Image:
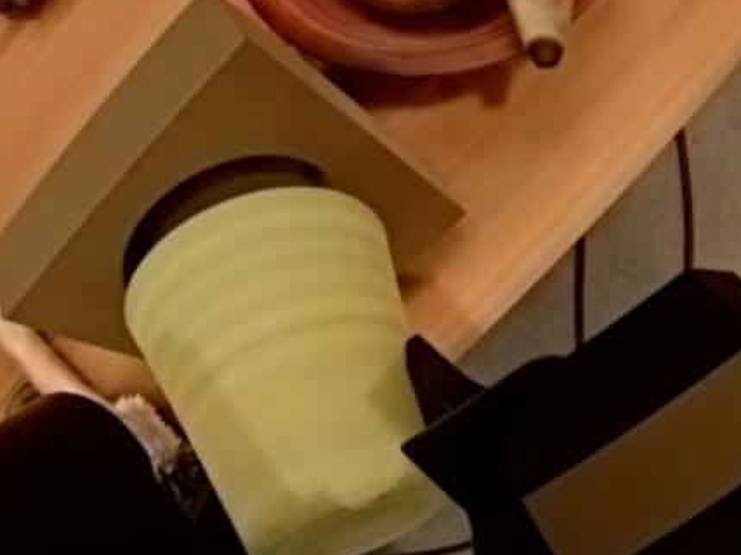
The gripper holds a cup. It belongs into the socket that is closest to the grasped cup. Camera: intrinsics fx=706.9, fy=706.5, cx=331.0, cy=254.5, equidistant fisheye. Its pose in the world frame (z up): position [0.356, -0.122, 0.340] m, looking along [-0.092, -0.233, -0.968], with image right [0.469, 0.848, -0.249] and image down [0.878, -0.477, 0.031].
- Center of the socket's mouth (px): (237, 249)
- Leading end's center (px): (259, 286)
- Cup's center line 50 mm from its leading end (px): (318, 435)
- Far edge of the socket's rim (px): (267, 310)
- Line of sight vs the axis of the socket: 50°
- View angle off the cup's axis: 54°
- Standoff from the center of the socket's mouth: 34 mm
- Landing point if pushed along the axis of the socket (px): (221, 211)
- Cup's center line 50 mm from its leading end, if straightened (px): (331, 428)
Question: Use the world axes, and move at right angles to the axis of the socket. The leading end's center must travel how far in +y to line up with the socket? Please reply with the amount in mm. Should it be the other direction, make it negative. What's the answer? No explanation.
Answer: -7
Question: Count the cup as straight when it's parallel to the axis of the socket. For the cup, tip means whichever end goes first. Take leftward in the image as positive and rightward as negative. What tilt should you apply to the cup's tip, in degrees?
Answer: 5°
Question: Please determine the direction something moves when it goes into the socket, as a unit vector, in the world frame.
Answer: [-0.86, -0.16, -0.49]
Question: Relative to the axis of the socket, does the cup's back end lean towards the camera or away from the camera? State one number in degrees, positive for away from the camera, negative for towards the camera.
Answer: +1
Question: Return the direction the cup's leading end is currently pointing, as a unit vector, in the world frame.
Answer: [-0.86, -0.08, -0.50]
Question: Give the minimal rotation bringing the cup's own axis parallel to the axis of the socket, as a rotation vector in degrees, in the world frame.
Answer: [-2, 1, 4]
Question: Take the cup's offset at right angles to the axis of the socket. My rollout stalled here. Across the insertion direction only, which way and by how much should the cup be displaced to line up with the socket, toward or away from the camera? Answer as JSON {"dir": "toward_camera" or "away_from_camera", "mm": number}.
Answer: {"dir": "away_from_camera", "mm": 21}
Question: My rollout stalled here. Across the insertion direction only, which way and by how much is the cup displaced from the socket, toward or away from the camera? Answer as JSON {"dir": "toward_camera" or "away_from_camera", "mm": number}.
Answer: {"dir": "toward_camera", "mm": 21}
